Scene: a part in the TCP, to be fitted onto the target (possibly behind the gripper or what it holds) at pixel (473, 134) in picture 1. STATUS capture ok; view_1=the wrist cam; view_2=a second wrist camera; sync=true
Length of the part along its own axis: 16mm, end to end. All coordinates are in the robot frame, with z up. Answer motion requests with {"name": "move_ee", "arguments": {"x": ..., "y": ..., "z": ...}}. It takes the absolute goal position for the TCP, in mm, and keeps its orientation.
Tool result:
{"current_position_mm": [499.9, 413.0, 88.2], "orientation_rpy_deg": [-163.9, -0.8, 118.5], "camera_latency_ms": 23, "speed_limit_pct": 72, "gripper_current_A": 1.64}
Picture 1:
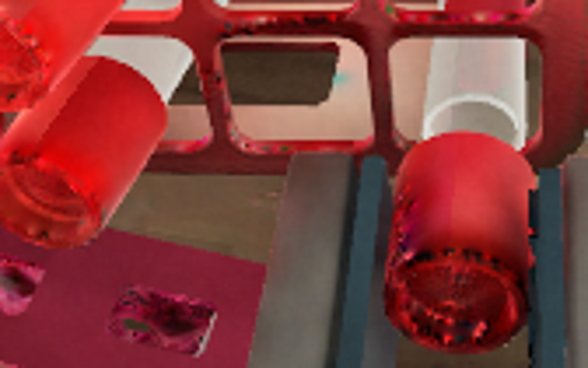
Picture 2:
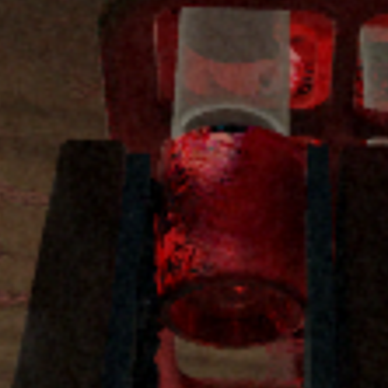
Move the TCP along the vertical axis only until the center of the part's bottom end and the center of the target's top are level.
{"name": "move_ee", "arguments": {"x": 499.9, "y": 413.0, "z": 83.3}}
